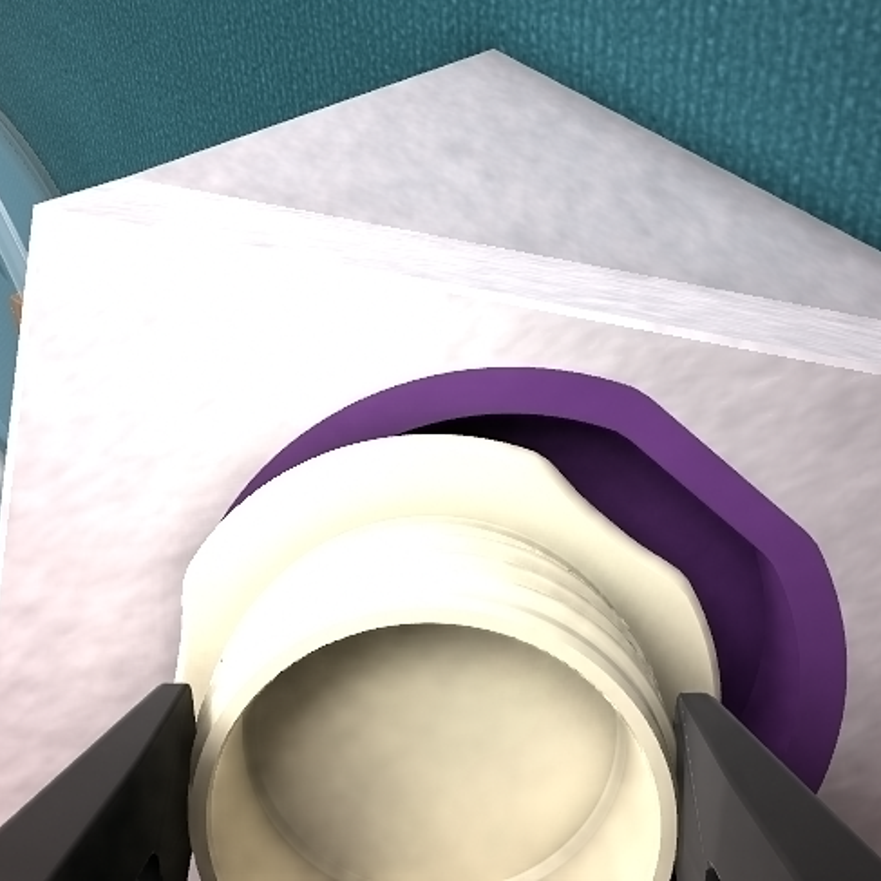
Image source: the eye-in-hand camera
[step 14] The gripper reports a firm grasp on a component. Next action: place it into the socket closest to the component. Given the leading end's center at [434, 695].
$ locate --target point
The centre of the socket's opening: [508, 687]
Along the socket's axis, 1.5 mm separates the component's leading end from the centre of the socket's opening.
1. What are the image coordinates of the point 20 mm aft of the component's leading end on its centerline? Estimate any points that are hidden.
[432, 814]
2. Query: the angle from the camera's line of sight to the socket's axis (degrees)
32°
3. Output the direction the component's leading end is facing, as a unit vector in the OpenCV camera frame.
[0.03, -0.20, 0.98]
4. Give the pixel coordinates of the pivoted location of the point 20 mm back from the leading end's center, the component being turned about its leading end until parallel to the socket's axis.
[431, 815]
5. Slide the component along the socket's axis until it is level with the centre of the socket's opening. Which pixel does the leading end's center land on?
[434, 688]
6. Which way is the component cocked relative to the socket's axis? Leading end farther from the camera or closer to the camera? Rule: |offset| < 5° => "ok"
ok
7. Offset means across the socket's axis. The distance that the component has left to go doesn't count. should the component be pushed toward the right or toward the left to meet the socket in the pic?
toward the right
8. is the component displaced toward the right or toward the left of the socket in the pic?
toward the left
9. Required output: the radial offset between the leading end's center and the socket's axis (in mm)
9 mm
